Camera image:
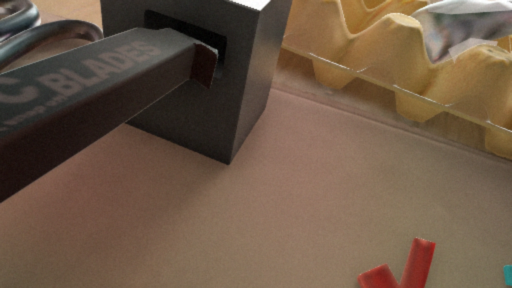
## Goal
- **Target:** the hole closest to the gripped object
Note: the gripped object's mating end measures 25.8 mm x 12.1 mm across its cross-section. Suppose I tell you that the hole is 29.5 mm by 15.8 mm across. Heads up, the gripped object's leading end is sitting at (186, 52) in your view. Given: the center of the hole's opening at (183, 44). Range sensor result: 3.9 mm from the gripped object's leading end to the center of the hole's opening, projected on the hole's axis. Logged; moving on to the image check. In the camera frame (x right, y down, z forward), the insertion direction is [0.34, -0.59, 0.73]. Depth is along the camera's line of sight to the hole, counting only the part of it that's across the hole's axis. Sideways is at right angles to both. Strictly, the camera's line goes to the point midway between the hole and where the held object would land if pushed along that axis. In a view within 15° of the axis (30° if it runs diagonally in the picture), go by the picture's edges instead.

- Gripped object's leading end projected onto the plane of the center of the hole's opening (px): (191, 47)
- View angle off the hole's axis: 38°
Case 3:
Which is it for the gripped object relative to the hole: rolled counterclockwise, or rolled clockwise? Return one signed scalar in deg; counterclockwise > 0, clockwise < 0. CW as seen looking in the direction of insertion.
-2
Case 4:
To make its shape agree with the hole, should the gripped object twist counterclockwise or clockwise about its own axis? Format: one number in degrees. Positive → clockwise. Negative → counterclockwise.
-2
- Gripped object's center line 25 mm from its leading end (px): (142, 74)
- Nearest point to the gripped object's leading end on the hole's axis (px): (178, 49)
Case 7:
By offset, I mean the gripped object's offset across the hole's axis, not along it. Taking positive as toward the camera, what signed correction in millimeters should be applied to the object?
-2 mm
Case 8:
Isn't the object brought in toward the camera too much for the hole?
Yes
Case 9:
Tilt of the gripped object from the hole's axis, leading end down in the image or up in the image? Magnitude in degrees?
7° down
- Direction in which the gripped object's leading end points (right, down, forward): [0.31, -0.44, 0.84]
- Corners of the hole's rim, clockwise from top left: (144, 7), (227, 36), (221, 79), (144, 50)
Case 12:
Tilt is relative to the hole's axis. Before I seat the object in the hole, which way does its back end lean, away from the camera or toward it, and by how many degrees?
Toward the camera, by 8 degrees.
